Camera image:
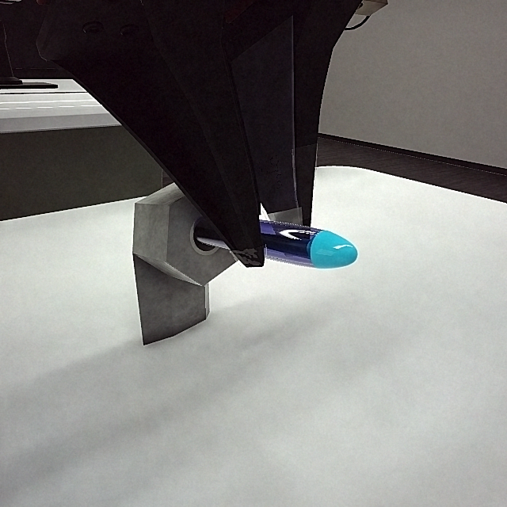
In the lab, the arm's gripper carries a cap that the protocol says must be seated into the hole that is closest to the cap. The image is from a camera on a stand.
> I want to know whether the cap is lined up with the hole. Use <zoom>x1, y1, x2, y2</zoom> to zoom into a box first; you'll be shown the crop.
<zoom>160, 170, 300, 310</zoom>
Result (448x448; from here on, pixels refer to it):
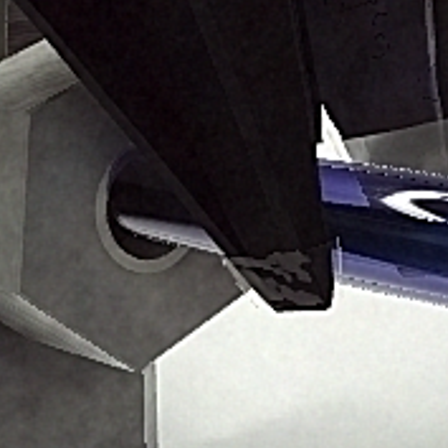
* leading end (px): (149, 186)
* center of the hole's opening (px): (151, 207)
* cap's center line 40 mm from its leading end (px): (386, 230)
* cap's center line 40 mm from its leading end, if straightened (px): (395, 217)
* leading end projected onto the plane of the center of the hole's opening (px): (133, 184)
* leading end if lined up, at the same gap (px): (167, 209)

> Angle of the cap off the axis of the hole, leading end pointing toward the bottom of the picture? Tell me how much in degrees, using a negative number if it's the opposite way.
-2

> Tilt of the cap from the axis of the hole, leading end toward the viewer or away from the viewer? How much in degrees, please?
away, 1°

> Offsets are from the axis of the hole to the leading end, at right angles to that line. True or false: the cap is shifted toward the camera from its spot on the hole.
True
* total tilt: 2°
